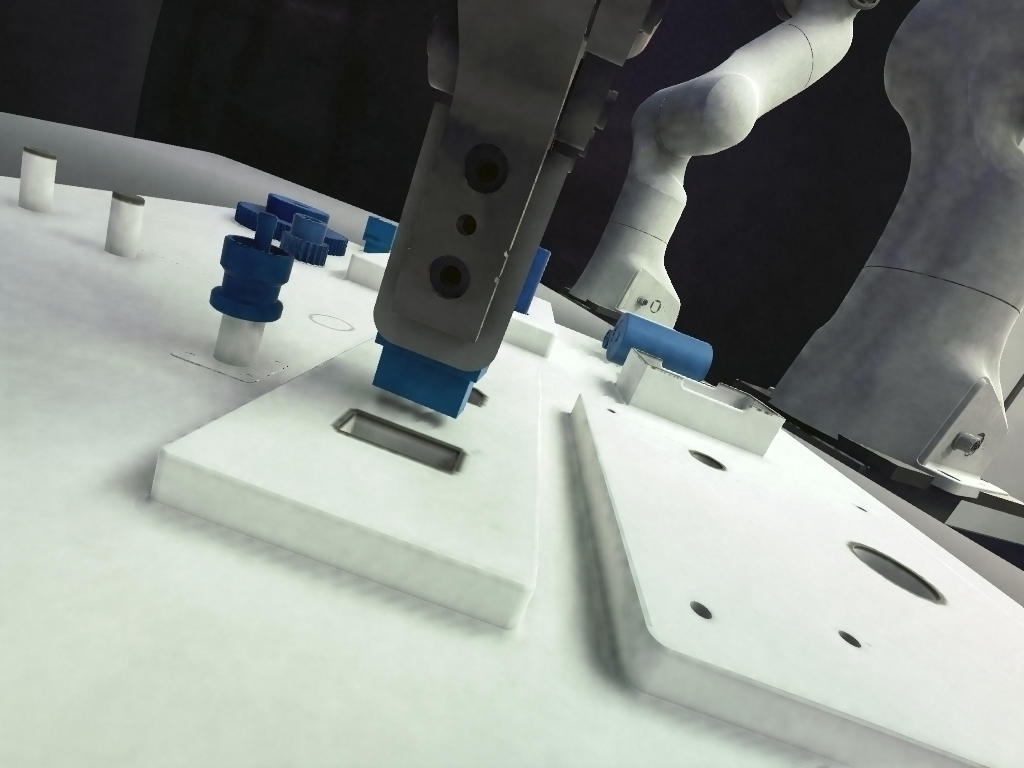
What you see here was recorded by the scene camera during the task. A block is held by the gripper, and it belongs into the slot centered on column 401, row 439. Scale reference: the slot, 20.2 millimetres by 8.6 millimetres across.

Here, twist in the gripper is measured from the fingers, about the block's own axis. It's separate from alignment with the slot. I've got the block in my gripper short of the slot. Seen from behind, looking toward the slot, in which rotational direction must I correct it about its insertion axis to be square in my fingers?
Counter-clockwise

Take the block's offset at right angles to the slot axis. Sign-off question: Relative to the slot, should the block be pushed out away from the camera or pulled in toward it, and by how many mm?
In toward the camera, 14.0 mm

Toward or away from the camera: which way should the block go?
Toward the camera

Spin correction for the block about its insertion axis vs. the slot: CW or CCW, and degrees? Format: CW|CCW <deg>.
CCW 4.3

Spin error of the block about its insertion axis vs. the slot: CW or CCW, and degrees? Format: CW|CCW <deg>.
CW 4.3

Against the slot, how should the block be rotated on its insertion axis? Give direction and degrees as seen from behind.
Anticlockwise 4.3°
